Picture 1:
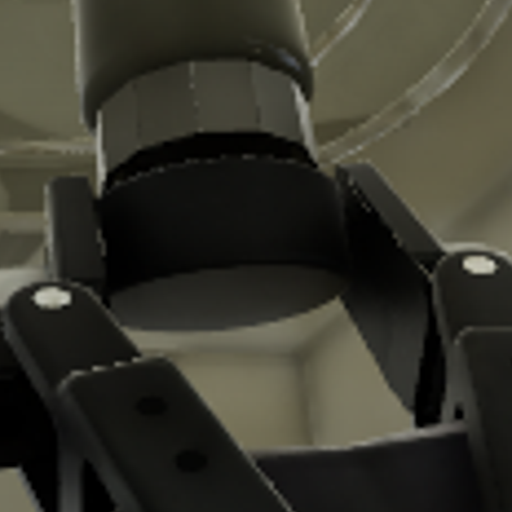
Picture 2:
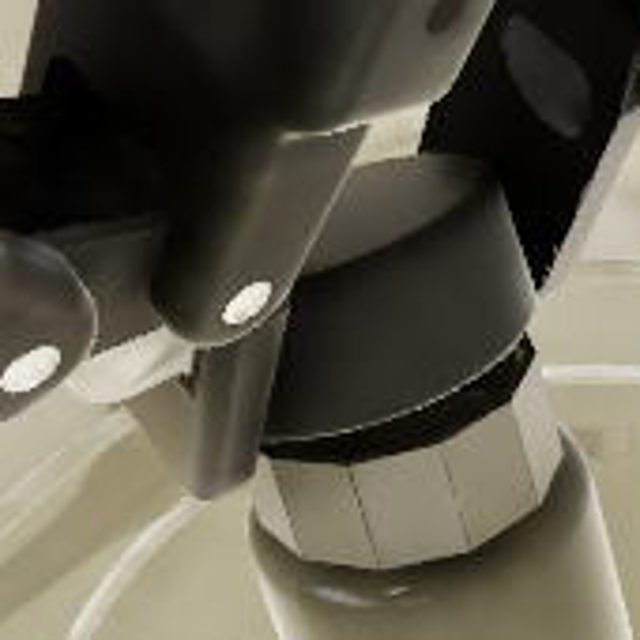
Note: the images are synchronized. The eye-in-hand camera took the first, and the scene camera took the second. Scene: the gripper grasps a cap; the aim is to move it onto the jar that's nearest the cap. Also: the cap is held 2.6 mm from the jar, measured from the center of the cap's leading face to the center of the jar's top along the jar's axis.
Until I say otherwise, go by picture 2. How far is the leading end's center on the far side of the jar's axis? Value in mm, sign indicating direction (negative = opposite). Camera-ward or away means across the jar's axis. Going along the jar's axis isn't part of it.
1

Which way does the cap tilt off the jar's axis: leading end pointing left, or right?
Right

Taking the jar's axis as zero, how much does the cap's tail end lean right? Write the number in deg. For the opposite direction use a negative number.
-3

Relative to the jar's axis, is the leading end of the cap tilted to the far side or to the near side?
Near side

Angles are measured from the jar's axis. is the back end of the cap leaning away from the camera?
yes
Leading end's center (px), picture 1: [212, 205]
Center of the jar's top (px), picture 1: [209, 187]
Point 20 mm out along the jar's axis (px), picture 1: [223, 298]
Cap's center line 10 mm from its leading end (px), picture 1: [218, 261]
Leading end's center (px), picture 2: [358, 350]
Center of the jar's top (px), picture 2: [374, 371]
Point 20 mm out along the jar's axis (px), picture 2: [328, 219]
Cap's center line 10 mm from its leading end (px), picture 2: [330, 274]
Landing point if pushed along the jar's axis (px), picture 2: [364, 369]
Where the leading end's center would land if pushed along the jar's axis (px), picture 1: [210, 191]

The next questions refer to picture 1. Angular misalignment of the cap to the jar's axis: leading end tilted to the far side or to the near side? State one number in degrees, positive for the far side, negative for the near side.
-6

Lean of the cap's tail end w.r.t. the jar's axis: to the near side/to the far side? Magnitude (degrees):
6° to the far side
